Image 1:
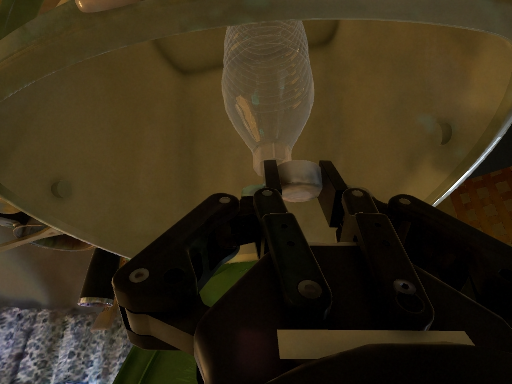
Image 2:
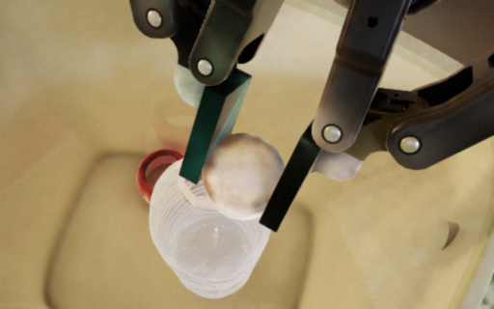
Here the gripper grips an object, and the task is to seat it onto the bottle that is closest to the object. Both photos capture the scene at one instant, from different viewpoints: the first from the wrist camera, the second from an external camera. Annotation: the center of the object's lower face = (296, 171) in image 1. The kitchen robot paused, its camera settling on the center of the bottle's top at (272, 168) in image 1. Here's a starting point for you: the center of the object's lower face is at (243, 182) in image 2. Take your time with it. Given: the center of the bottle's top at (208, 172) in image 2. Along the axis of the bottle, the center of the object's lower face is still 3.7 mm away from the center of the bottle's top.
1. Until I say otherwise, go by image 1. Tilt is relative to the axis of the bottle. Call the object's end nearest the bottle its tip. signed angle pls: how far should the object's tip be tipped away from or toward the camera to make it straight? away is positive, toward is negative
+4°

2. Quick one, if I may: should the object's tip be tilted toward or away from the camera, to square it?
Away
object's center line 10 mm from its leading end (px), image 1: (297, 186)
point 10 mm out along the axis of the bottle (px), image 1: (273, 182)
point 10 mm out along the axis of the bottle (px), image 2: (207, 162)
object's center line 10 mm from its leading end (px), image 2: (243, 173)
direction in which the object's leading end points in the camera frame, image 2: [-0.02, 0.35, 0.94]
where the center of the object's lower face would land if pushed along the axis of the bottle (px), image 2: (242, 185)
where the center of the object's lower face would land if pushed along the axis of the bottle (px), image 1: (296, 166)
